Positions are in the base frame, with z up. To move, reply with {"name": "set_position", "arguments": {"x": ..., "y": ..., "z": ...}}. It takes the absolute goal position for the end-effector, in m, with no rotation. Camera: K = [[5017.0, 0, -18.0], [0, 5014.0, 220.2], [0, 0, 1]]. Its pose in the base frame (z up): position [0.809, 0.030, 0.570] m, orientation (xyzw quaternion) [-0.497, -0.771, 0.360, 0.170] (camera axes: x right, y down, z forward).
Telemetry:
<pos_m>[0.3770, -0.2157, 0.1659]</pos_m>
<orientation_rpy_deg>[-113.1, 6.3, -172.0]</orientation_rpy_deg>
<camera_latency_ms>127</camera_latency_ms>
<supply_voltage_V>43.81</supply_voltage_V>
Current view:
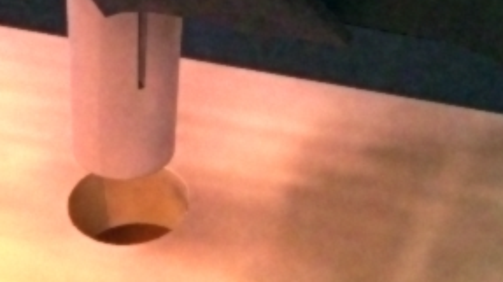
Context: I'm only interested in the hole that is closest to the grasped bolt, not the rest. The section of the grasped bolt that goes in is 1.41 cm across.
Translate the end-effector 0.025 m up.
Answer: {"name": "set_position", "arguments": {"x": 0.3770, "y": -0.2157, "z": 0.1909}}
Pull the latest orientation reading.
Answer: [-113.1, 6.3, -172.0]
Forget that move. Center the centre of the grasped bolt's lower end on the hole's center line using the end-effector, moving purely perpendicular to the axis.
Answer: {"name": "set_position", "arguments": {"x": 0.3765, "y": -0.2161, "z": 0.1659}}
